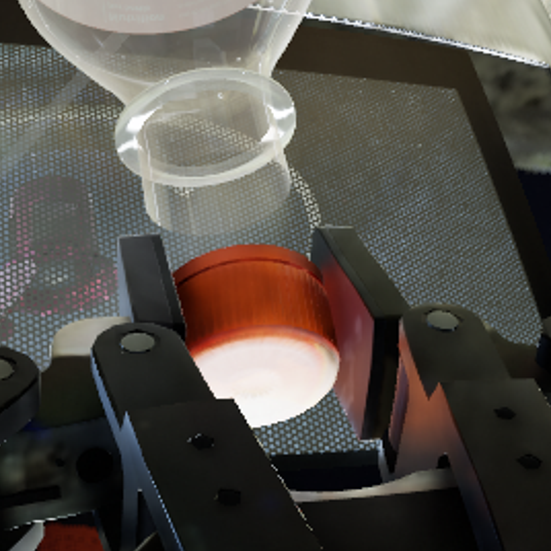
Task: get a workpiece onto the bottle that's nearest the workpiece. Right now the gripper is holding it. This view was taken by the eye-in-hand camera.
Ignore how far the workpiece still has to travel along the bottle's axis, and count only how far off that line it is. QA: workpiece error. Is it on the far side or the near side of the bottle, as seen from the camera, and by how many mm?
Far side, 9.3 mm
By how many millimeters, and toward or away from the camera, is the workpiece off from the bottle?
9.3 mm away from the camera.
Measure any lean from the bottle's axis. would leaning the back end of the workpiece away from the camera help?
yes
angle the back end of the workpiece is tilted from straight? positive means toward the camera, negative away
+12°
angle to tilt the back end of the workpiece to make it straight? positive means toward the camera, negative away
-12°
